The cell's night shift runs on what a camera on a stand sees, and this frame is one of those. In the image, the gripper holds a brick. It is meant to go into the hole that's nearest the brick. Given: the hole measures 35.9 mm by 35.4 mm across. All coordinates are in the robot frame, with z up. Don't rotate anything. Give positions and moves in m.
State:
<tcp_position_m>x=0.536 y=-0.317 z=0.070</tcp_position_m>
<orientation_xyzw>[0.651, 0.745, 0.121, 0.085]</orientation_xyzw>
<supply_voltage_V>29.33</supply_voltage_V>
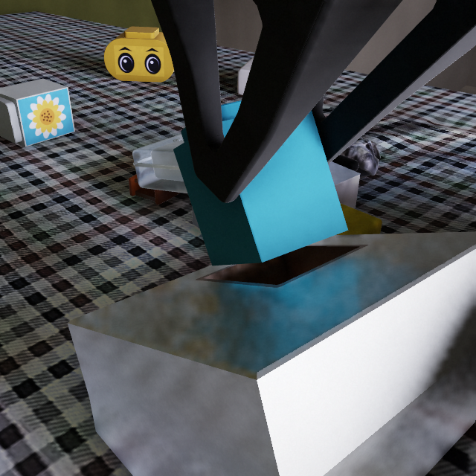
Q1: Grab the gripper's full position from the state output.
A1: x=0.536 y=-0.317 z=0.070
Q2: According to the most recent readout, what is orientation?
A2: [0.651, 0.745, 0.121, 0.085]
